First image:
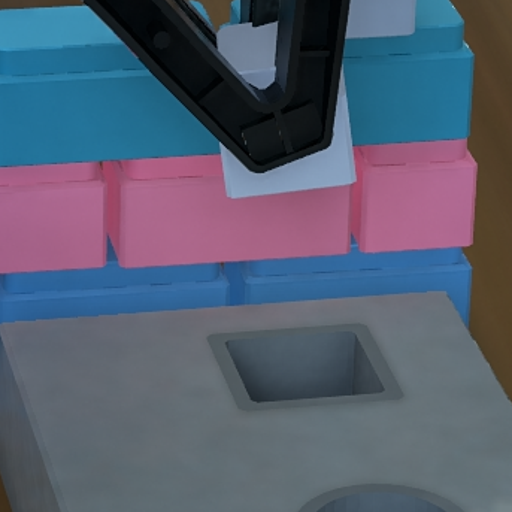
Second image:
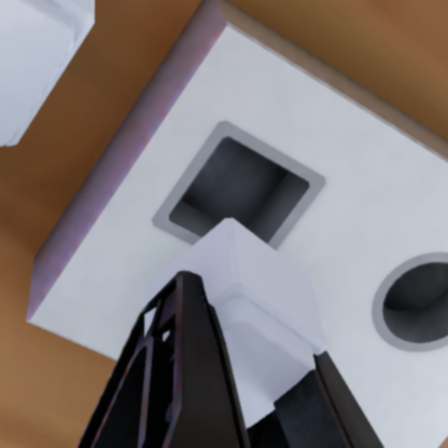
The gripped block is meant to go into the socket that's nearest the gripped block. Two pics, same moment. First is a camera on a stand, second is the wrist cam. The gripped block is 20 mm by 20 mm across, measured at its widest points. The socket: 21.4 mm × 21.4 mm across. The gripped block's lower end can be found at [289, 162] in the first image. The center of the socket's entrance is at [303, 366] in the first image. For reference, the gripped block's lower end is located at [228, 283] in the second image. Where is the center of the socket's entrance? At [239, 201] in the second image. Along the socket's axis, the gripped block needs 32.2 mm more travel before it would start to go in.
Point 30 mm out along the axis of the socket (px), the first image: [310, 193]
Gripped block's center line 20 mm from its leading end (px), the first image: [274, 47]
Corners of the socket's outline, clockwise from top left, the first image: [223, 340], [353, 330], [386, 392], [252, 403]
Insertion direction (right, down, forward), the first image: [-0.03, 0.91, 0.42]
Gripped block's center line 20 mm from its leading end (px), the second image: [238, 376]
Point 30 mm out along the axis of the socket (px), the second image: [266, 284]
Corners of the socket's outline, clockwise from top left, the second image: [225, 134], [312, 183], [252, 263], [166, 219]
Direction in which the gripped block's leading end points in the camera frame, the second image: [-0.08, -0.52, 0.85]
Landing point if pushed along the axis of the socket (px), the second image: [205, 193]
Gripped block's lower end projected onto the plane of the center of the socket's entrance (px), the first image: [282, 347]

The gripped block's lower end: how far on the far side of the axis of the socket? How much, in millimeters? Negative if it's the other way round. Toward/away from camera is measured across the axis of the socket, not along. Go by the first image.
6

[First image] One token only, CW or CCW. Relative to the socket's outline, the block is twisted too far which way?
CW

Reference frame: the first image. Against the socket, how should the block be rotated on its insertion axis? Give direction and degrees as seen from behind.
Anticlockwise 10.4°

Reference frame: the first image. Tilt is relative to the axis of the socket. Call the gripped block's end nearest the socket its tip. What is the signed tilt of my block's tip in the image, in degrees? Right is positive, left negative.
8.3°

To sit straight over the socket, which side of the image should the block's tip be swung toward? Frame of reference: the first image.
Left

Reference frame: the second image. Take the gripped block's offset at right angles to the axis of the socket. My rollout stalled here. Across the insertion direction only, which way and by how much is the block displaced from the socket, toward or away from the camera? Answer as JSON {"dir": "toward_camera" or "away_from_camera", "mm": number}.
{"dir": "toward_camera", "mm": 4}

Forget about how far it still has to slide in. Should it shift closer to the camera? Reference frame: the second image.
No
